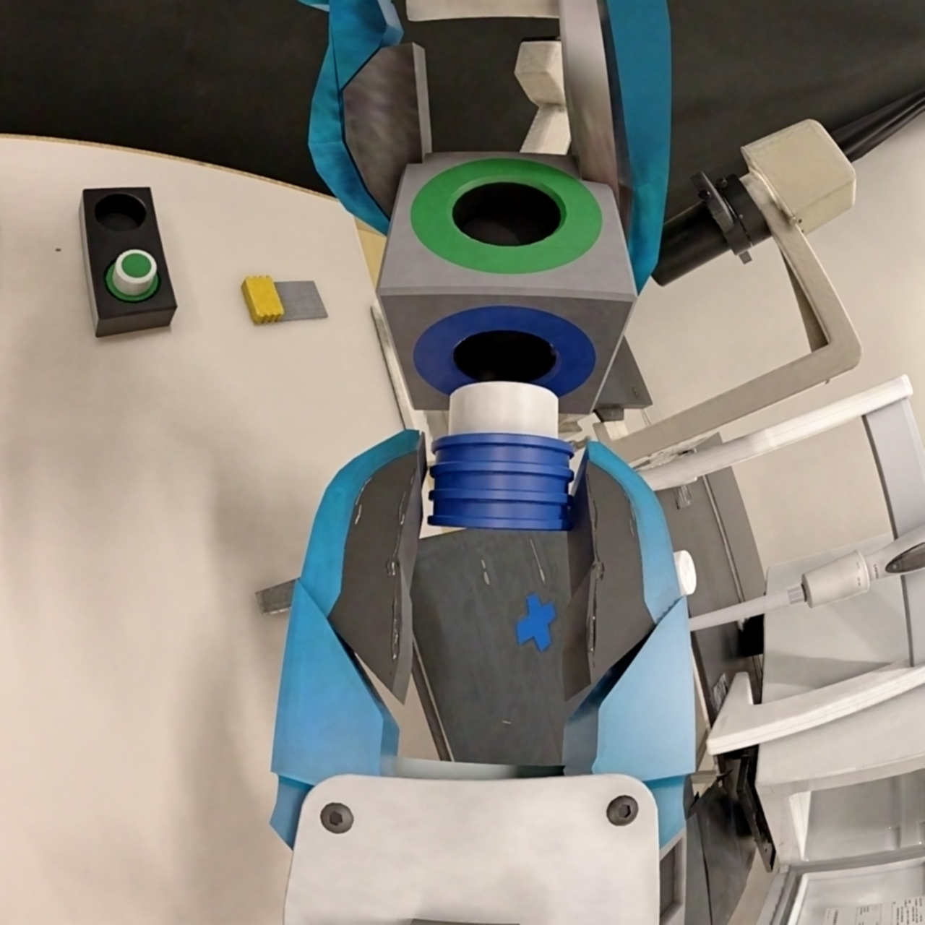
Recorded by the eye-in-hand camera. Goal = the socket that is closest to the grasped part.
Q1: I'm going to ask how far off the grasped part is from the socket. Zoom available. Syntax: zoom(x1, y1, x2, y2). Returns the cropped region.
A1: zoom(370, 260, 670, 560)
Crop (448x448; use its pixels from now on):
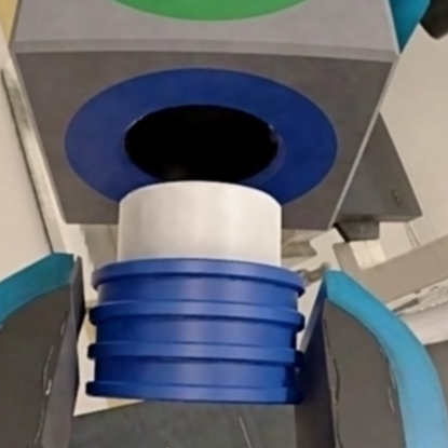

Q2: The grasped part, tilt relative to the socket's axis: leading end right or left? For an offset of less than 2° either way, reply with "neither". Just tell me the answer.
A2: neither

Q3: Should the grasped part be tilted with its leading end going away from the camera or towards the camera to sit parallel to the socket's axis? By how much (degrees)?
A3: away, 14°

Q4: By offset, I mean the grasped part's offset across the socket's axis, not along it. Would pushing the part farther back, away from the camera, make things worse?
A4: No

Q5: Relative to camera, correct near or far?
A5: Far
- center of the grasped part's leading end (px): (200, 203)
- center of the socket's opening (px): (200, 154)
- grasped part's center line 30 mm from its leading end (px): (195, 354)
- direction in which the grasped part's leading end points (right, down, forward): [0.04, -0.99, 0.12]
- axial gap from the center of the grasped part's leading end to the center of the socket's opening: 13.6 mm
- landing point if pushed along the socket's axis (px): (200, 147)
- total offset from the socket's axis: 3.0 mm
